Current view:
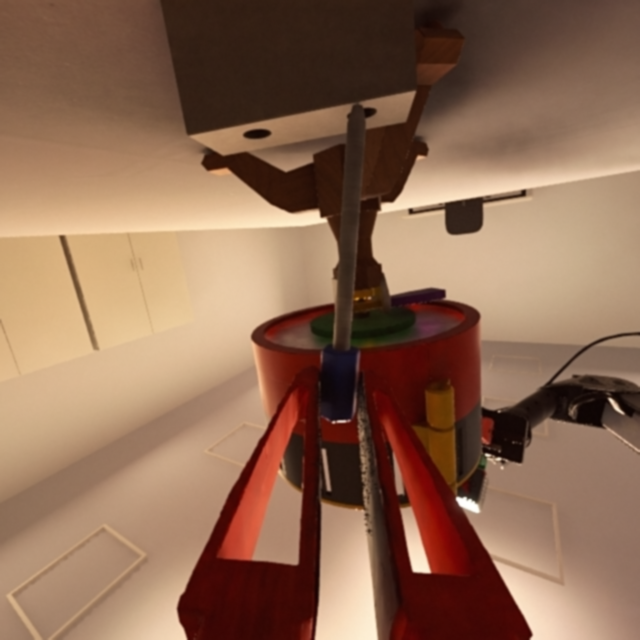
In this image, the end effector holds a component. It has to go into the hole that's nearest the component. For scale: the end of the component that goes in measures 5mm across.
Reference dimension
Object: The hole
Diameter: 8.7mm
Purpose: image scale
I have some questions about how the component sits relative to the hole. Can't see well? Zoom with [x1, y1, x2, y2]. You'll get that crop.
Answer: [280, 60, 460, 240]
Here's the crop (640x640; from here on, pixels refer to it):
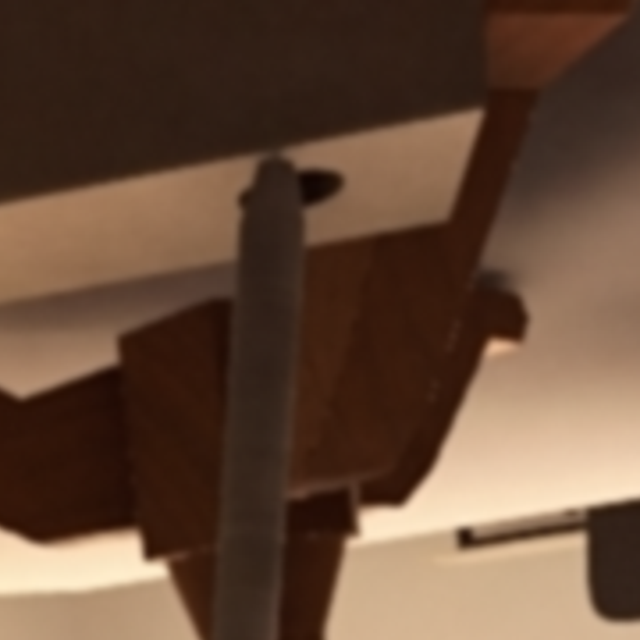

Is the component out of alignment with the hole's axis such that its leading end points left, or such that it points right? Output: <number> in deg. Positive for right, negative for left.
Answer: 10

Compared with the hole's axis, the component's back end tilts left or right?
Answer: Left

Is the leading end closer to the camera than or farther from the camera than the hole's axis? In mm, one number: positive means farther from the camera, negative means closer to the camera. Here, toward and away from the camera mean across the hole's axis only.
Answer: -9.3

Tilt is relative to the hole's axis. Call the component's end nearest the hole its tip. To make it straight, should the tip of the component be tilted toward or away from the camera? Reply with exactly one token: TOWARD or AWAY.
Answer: TOWARD

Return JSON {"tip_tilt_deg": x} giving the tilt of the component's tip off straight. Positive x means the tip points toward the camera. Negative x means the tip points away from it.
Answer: {"tip_tilt_deg": -3}

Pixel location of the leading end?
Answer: (276, 166)

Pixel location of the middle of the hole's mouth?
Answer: (290, 192)

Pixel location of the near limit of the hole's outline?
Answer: (289, 171)

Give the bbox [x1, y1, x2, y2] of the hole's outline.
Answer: [236, 168, 345, 213]

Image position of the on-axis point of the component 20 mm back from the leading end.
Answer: (256, 455)

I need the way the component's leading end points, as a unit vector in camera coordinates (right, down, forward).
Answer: [0.05, -0.98, -0.21]

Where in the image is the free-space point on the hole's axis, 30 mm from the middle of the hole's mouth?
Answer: (322, 576)

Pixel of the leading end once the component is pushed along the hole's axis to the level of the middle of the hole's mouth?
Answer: (274, 148)

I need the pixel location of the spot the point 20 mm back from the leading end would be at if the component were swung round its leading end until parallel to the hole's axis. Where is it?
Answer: (301, 454)

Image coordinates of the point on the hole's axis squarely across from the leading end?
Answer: (292, 208)

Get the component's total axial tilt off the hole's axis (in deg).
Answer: 10
